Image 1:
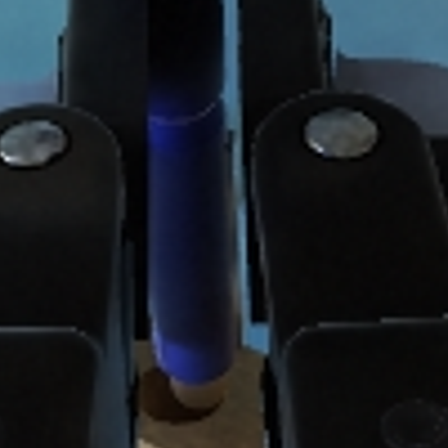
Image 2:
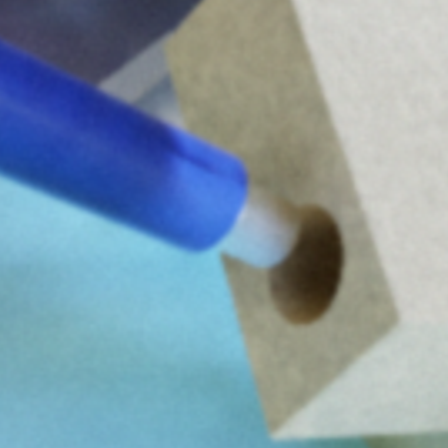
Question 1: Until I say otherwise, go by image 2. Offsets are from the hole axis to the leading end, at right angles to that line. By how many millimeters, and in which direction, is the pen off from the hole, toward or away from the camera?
2 mm away from the camera

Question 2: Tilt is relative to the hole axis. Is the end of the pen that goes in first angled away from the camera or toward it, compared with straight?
away

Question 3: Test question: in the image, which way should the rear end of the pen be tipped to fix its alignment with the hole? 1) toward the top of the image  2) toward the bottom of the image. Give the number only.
2

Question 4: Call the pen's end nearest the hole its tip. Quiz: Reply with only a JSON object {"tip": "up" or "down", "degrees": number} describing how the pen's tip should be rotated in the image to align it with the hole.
{"tip": "up", "degrees": 15}

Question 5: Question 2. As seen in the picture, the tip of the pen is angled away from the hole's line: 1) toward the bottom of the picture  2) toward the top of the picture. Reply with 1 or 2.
1

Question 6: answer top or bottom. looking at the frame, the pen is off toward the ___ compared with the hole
top
